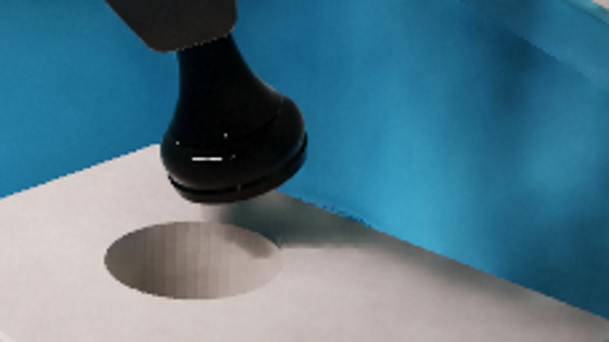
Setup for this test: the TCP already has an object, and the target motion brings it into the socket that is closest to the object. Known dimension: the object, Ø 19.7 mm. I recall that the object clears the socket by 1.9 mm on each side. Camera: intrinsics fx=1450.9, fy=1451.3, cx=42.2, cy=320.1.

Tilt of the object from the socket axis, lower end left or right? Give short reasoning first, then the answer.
Lower end at (240, 168)
10 mm back along its center line: (221, 104)
If it were straight, that would be at (242, 98)
The difference has a component of 21.0 px left
At about 7.58 px/mm, that's 21.0 / 7.58 = 2.8 mm
Its top leans asin(2.8 / 10) = 16° that way, so its lower end points right
=> Right
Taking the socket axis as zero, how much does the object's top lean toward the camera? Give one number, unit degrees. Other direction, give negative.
7
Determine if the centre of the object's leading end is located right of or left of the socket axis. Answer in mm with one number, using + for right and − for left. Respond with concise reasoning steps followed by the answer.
Lower end at (240, 168), socket at (193, 258)
Gap along the axis ≈ 8.0 mm
Pushed straight in, it lands at (238, 221)
Its miss has a component of 44.4 px right
Scale that way ≈ 7.42 px/mm
Offset = 44.4 / 7.42 = 6.0 mm
=> 6.0
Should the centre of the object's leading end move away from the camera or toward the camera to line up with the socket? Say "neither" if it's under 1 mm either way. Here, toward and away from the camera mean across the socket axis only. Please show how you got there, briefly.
Lower end at (240, 168), socket at (193, 258)
Gap along the axis ≈ 8.0 mm
Pushed straight in, it lands at (238, 221)
Its miss has a component of 38.1 px away from the camera
Scale that way ≈ 3.16 px/mm
Offset = 38.1 / 3.16 = 12.1 mm
=> Toward
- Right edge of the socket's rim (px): (283, 260)
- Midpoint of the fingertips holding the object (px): (185, 14)
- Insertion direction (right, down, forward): [0.03, 0.88, 0.48]
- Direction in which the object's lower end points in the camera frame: [0.32, 0.79, 0.52]
